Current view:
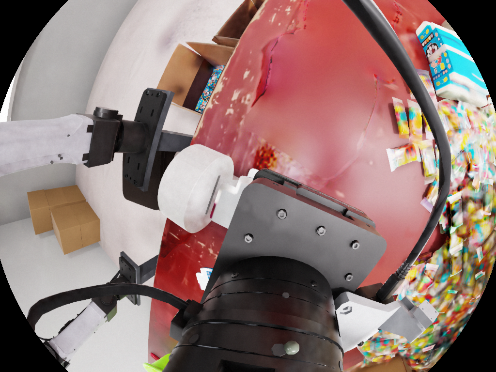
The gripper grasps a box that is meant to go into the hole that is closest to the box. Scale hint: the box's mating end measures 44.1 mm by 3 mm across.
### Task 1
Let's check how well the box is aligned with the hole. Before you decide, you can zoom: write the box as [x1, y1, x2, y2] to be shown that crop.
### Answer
[170, 140, 270, 240]
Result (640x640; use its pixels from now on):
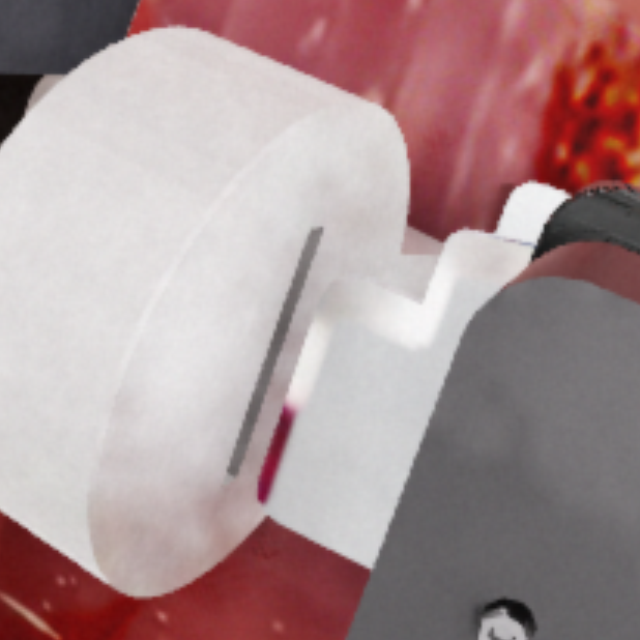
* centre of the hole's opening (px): (270, 360)
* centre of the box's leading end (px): (290, 390)
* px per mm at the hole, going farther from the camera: 2.4
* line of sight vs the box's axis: 75°
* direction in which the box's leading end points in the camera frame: [-0.91, -0.40, 0.13]
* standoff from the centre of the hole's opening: 5.3 mm
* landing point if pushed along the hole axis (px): (262, 375)
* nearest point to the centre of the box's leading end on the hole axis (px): (298, 375)
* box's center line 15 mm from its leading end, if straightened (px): (371, 433)

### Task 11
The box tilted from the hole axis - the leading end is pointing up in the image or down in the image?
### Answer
down

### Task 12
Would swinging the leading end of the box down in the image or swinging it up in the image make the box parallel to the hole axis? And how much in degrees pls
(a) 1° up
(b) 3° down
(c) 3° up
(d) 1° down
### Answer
c

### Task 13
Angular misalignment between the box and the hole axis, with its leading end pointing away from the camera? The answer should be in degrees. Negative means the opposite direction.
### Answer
-5

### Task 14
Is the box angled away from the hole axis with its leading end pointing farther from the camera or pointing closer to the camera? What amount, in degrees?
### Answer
closer, 5°

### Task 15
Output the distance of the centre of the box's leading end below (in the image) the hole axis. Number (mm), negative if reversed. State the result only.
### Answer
2.7

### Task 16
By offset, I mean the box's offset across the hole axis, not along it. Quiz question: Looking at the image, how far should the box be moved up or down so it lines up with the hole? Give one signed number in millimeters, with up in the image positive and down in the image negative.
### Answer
+2.7 mm
